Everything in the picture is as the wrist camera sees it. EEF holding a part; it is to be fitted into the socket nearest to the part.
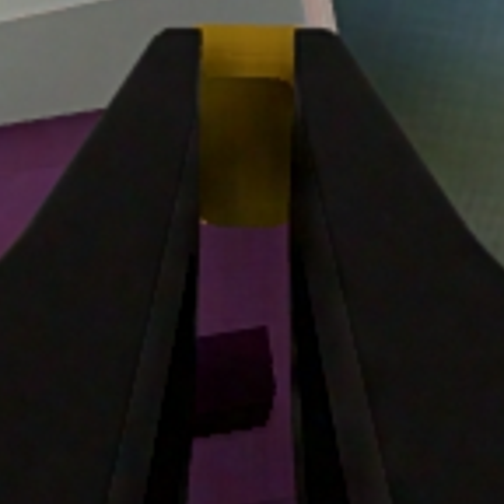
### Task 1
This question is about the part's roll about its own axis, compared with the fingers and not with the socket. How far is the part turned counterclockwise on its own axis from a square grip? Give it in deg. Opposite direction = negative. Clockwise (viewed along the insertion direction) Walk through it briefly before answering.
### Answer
Across its leading end, its midline runs from (192, 208) to (298, 210)
Square in the fingers, that would run from (192, 209) to (298, 209)
So it's rolled about 1° clockwise
Answer: -1
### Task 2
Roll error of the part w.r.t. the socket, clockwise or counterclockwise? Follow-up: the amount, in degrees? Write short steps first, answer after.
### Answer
Across its leading end, its midline runs from (192, 208) to (298, 210)
Matched to the socket, that would run from (192, 214) to (297, 204)
So it's rolled about 8° clockwise
Answer: 8° clockwise
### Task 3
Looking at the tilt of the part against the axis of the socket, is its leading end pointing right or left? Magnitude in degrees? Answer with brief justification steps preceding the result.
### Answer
Leading end at (245, 209)
10 mm back along its center line: (247, 111)
If it were straight, that would be at (232, 113)
The difference has a component of 14.3 px right
At about 13.71 px/mm, that's 14.3 / 13.71 = 1.0 mm
Its back end leans asin(1.0 / 10) = 6° that way, so its leading end points left
Answer: 6° left
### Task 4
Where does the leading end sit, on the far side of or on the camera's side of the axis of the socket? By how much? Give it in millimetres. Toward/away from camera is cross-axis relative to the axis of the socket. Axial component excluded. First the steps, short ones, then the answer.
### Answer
Leading end at (245, 209), socket at (196, 385)
Gap along the axis ≈ 17.5 mm
Pushed straight in, it lands at (265, 359)
Its miss has a component of 12.8 px away from the camera
Scale that way ≈ 10.71 px/mm
Offset = 12.8 / 10.71 = 1.2 mm
Answer: 1.2 mm to the far side
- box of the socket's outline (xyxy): [117, 325, 275, 447]
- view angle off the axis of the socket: 37°
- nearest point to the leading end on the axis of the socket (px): (171, 235)
